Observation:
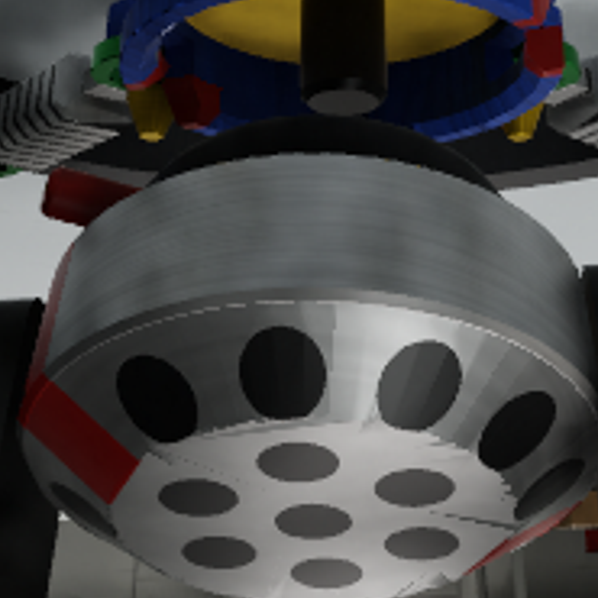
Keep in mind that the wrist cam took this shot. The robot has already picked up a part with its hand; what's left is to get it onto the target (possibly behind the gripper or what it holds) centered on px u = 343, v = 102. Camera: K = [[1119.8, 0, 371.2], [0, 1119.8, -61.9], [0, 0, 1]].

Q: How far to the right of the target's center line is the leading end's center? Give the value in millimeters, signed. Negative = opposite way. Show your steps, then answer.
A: Leading end at (323, 237), target at (343, 102)
Gap along the axis ≈ 18.3 mm
Pushed straight on, it lands at (323, 102)
Its miss has a component of 19.6 px to the left
Scale that way ≈ 7.38 px/mm
Offset = 19.6 / 7.38 = 2.7 mm
Answer: -2.7

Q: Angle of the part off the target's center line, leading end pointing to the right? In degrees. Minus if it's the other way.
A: 1

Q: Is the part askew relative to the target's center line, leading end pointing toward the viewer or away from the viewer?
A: away
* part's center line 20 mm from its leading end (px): (318, 384)
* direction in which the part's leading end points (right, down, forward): [-0.01, -0.62, 0.78]
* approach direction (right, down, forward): [-0.02, -0.87, 0.50]
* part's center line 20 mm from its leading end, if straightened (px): (322, 406)
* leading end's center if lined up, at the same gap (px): (343, 237)
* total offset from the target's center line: 2.7 mm
